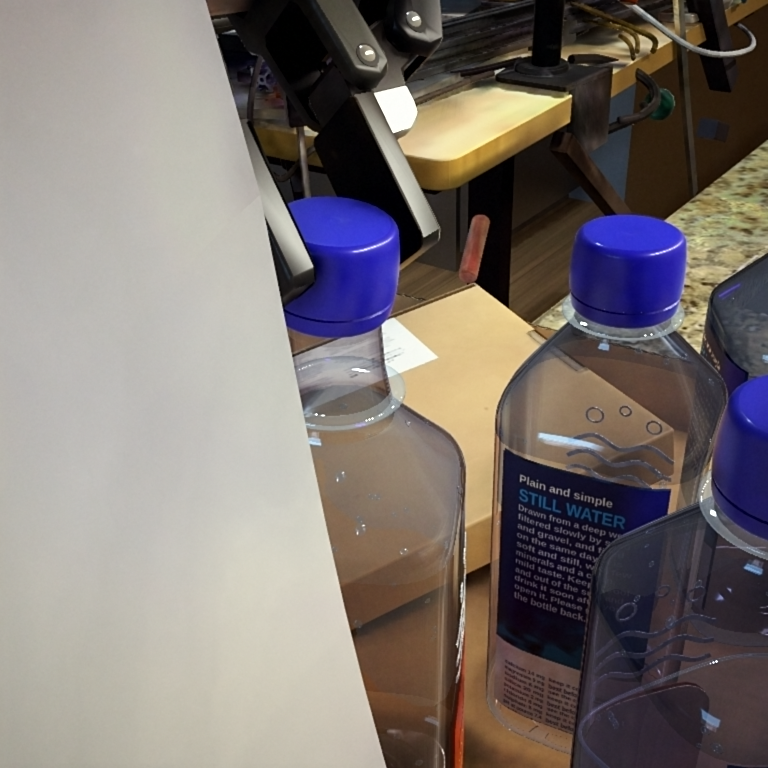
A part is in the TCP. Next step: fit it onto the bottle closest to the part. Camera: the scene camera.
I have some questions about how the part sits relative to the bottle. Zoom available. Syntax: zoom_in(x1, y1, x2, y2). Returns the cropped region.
zoom_in(230, 140, 450, 360)
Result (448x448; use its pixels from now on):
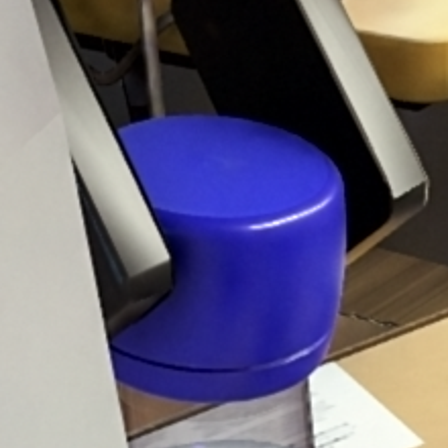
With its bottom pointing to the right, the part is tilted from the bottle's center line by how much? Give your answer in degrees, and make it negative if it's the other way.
-6
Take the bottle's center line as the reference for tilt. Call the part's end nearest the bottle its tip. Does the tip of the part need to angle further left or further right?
Further right
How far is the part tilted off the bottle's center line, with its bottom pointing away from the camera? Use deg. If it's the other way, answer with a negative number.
4
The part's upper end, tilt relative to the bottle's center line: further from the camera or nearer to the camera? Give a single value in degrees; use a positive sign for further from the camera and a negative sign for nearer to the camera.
-4
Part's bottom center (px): [202, 338]
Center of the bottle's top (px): [210, 373]
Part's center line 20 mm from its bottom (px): [211, 179]
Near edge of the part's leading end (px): [206, 407]
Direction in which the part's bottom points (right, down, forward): [-0.08, 0.82, 0.57]
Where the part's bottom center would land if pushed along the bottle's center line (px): [205, 374]
